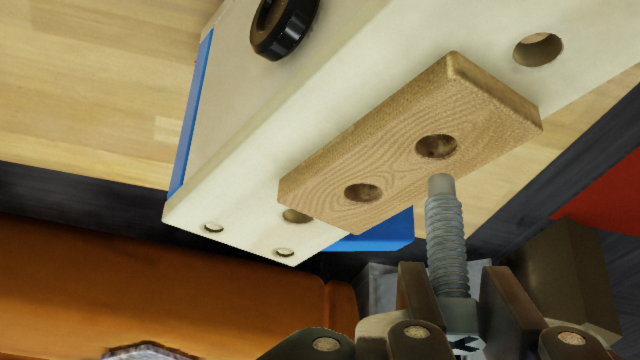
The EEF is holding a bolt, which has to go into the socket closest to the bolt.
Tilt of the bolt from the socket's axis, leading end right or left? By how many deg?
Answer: 0°
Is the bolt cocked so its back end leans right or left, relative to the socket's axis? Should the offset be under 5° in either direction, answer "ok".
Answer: ok
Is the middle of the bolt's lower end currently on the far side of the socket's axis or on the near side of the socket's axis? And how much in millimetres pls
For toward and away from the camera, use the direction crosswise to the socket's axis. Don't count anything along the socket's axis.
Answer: far side, 1.8 mm
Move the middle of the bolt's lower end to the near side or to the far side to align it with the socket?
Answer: near side
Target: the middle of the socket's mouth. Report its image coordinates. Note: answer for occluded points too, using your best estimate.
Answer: x=436, y=147
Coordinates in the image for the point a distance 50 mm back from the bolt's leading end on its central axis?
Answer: x=453, y=337
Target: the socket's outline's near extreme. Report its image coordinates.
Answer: x=435, y=134
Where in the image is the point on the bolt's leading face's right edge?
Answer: x=454, y=178
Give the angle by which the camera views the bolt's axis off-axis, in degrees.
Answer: 57°
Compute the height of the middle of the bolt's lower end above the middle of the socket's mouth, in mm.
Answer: 11.2 mm
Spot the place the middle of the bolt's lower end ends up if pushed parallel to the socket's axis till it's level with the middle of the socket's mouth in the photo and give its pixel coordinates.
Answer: x=438, y=150
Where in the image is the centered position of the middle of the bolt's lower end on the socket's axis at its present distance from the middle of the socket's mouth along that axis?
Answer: x=439, y=176
